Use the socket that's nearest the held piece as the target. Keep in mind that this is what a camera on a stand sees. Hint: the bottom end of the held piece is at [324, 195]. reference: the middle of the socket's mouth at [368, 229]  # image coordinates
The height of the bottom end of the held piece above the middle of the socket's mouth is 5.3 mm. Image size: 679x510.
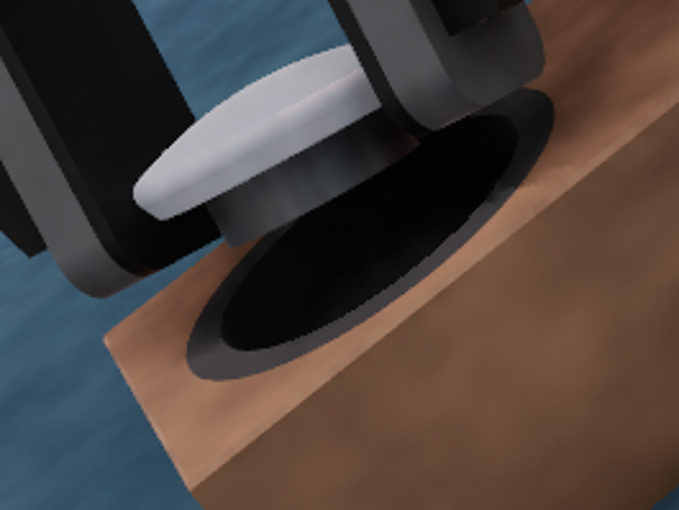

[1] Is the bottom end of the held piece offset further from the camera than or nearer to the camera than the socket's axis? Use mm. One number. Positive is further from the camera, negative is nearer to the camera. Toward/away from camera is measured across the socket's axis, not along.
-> -1.1

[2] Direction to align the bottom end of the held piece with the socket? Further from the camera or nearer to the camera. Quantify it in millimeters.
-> Further, 1.1 mm
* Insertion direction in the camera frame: [0.55, 0.77, 0.31]
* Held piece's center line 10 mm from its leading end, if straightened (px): [258, 108]
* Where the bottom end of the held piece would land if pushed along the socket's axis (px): [359, 240]

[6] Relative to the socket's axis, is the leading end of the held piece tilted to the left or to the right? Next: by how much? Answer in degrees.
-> Left, 8°

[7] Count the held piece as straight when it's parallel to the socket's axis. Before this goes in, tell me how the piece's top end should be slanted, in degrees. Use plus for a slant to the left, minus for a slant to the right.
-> +8°

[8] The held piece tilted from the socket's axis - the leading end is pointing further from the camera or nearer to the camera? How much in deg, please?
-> Nearer, 13°

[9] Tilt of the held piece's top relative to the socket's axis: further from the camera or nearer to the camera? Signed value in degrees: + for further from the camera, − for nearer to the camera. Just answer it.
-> +13
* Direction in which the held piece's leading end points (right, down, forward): [0.47, 0.88, 0.08]
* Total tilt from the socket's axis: 16°
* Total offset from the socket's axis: 1.7 mm
